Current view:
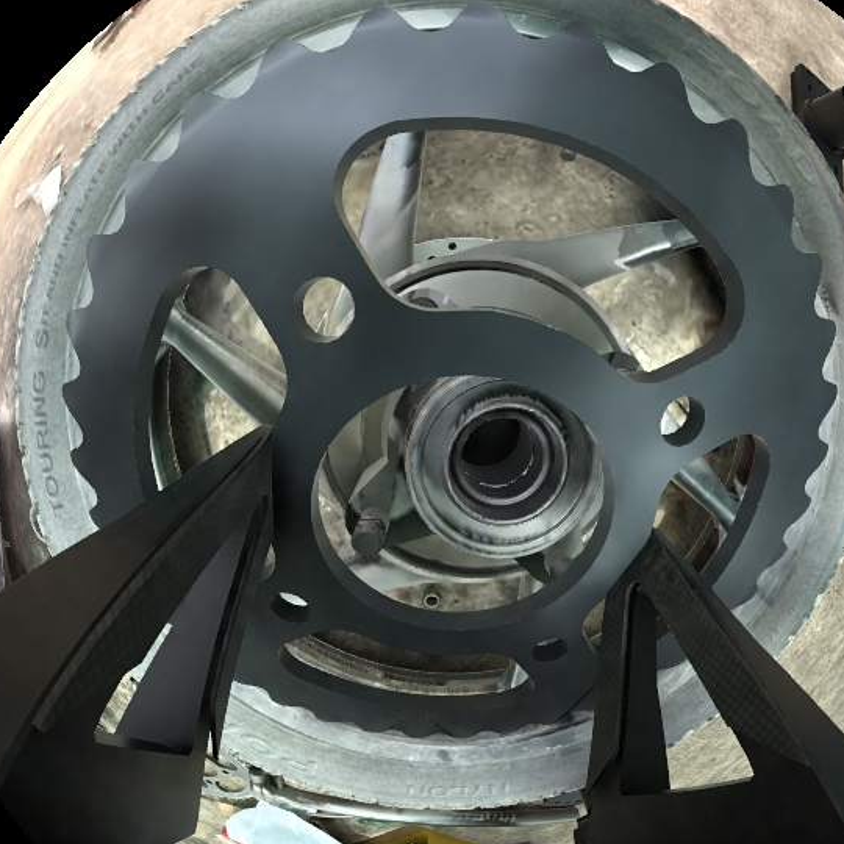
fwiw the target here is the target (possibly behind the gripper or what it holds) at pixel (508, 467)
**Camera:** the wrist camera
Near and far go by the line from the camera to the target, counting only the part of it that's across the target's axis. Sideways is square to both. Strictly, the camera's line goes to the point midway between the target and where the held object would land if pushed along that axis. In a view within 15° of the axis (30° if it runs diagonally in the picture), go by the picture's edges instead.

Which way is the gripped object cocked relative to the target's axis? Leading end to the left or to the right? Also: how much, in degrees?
5 degrees right
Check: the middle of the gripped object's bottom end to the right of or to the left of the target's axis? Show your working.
Leading end at x=463, y=512, target at x=508, y=467
Gap along the axis ≈ 26.8 mm
Pushed straight on, it lands at x=457, y=475
Its miss has a component of 51.1 px to the left
Scale that way ≈ 3.76 px/mm
Offset = 51.1 / 3.76 = 13.6 mm
Answer: left
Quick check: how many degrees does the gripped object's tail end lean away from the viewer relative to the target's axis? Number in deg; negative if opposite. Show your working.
If it were straight, the gripped object would be seen about 22° from end-on
It's seen about 34° from end-on
Its tail end leans 34 - 22 = 12° away from the viewer, so its leading end points toward the viewer
Answer: 12
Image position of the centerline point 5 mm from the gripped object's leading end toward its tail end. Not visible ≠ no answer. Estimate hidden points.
x=465, y=527
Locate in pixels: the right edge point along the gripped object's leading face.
x=824, y=373
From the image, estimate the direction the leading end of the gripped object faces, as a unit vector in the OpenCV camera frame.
[-0.09, -0.47, 0.88]
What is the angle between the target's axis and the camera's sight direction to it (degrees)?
18
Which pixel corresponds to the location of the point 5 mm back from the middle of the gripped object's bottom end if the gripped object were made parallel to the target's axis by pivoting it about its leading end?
x=465, y=522
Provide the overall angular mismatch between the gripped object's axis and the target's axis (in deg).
12
